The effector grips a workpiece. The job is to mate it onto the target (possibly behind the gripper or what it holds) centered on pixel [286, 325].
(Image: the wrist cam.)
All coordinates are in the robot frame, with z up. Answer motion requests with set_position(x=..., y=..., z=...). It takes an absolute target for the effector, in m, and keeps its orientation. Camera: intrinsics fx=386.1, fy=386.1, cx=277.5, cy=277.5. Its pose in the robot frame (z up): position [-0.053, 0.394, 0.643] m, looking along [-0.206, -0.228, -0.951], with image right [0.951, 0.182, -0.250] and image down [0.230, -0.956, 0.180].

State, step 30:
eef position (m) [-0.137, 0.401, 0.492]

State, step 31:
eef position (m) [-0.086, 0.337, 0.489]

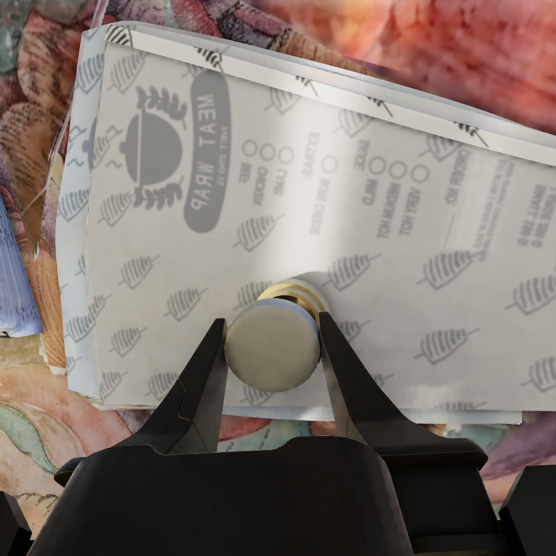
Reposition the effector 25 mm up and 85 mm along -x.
set_position(x=-0.171, y=0.337, z=0.514)
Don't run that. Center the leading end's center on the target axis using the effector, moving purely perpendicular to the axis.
set_position(x=-0.086, y=0.337, z=0.489)
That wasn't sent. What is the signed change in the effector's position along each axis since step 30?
[0.051, -0.064, -0.003]
